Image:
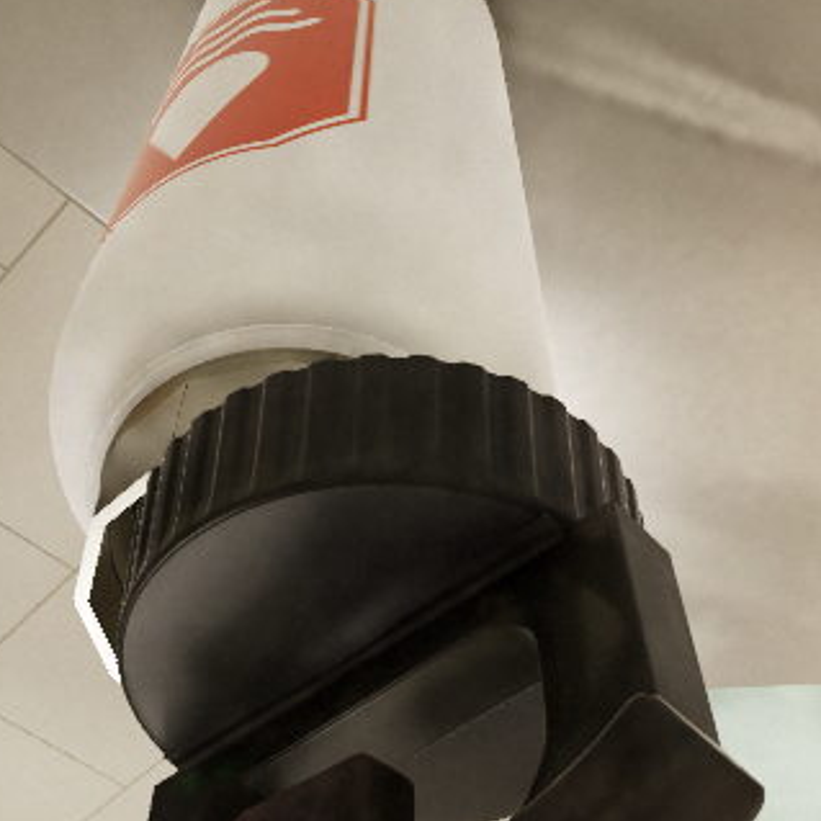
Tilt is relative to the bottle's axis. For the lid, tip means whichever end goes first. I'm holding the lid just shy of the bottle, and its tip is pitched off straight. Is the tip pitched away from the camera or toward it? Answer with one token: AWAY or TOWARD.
TOWARD
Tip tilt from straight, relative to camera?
4° toward the camera.
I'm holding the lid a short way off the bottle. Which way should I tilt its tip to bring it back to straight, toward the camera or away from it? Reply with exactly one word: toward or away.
away
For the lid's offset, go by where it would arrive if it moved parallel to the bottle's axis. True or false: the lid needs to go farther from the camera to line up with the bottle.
True
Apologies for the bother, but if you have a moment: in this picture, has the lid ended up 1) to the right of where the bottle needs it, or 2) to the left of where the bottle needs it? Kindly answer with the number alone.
1
